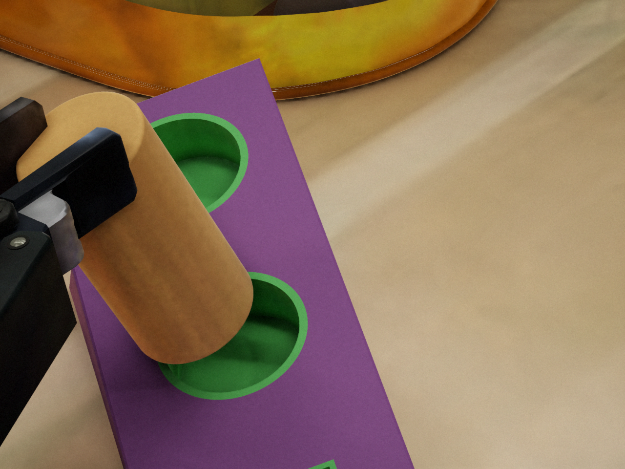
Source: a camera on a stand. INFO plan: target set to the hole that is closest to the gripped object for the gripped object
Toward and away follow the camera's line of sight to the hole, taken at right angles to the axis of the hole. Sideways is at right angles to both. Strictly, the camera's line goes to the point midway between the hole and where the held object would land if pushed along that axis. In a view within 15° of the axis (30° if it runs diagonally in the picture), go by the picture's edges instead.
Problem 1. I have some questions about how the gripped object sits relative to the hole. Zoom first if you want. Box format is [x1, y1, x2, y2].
[0, 119, 350, 469]
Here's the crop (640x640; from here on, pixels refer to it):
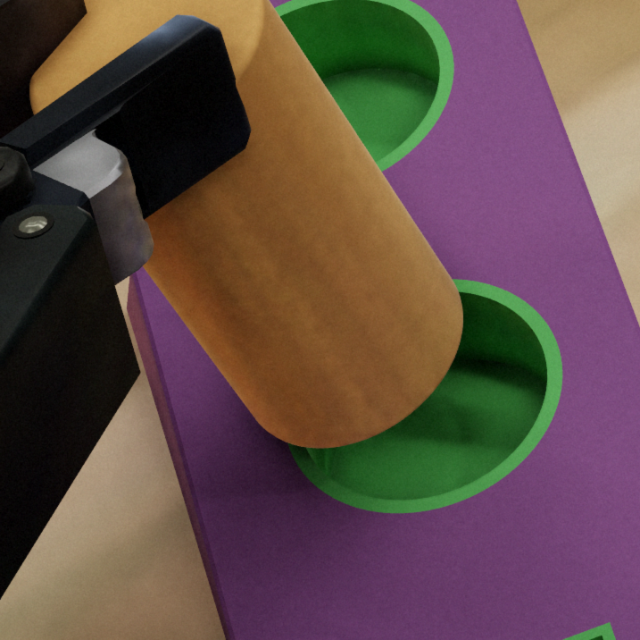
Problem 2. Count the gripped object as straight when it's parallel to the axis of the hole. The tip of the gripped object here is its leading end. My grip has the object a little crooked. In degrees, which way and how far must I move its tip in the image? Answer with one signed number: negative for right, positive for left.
8.0°
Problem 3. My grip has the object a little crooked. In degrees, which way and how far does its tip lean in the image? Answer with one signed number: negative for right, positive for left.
-8.0°
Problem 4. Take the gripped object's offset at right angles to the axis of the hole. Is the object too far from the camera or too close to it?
Too far from the camera, by 5.3 mm.
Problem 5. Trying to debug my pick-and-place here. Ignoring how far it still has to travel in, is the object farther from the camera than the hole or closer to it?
Farther
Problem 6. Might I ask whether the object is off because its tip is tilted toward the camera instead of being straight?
Yes
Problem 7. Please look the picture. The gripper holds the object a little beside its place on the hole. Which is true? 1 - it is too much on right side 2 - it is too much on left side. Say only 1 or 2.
2
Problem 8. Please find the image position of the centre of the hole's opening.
(422, 393)
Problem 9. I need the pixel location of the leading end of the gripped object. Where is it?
(355, 351)
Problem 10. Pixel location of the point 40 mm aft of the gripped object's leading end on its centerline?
(245, 195)
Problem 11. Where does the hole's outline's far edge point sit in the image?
(383, 304)
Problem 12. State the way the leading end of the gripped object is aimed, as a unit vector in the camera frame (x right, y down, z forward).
[0.38, 0.61, 0.70]
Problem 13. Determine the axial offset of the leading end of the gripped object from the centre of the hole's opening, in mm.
9.8 mm
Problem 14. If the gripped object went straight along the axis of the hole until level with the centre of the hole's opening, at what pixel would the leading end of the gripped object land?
(372, 388)
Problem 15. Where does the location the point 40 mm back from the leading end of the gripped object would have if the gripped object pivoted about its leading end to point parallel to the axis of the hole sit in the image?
(284, 191)
